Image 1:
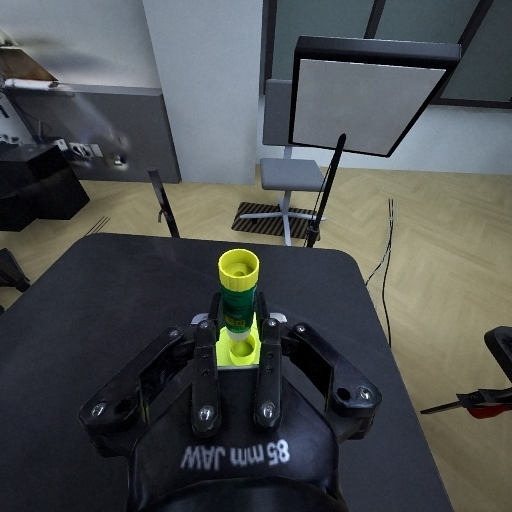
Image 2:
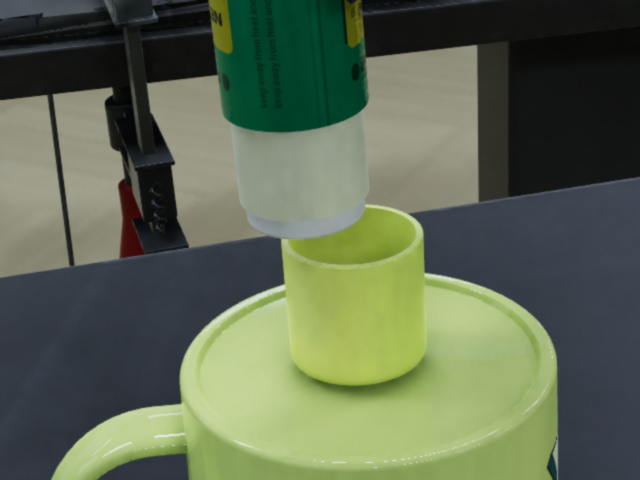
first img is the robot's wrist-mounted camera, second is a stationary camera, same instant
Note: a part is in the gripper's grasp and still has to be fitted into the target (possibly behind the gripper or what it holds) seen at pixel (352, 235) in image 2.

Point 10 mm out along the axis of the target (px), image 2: (349, 193)
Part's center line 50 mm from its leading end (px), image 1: (238, 306)
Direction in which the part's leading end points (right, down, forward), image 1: [-0.06, 0.71, 0.70]
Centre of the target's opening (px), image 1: (242, 343)
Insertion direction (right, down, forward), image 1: [-0.05, 0.70, 0.72]
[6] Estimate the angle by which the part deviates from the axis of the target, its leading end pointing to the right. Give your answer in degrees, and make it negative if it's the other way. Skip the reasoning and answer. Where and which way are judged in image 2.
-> 1
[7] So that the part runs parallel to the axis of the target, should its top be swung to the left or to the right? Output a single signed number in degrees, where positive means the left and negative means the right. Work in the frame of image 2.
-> -1
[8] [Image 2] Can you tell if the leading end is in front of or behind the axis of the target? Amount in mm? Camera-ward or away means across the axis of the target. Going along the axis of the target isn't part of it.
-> In front, 8 mm
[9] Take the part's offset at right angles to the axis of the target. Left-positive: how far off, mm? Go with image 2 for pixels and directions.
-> 9 mm
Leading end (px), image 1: (238, 330)
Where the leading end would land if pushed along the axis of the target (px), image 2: (309, 254)
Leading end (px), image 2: (306, 214)
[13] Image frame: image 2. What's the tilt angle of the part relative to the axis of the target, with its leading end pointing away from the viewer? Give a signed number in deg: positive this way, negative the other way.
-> 0
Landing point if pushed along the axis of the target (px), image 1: (238, 334)
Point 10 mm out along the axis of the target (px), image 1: (242, 340)
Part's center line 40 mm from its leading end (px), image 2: (288, 33)
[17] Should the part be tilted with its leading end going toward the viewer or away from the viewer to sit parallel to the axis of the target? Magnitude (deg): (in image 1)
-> Away, 1°
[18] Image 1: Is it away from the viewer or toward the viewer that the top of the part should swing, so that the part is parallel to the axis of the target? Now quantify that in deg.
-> Toward, 1°
